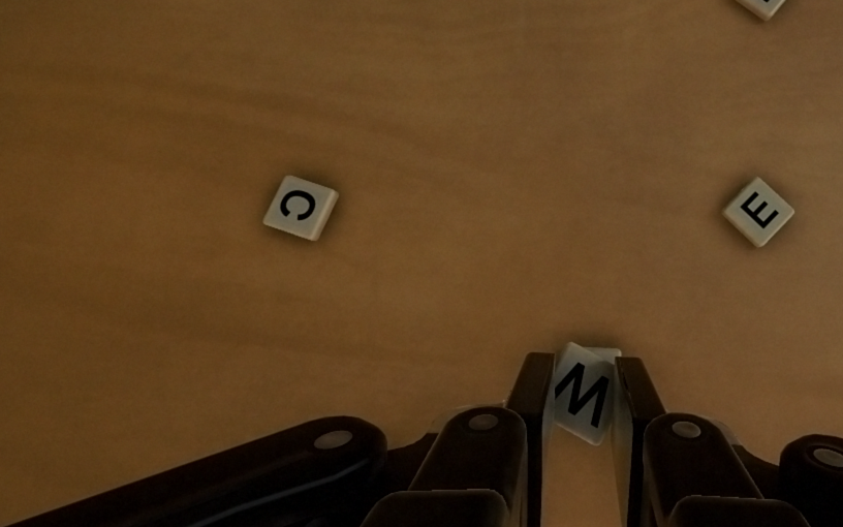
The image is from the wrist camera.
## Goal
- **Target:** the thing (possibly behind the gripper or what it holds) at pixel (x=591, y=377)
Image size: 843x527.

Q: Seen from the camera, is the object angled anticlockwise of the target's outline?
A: No
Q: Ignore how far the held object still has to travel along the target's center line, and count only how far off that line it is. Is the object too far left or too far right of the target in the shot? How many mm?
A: Left, 2.5 mm
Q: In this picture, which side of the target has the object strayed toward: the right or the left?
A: It has strayed toward the left.
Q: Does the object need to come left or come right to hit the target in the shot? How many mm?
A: Right, 2.5 mm
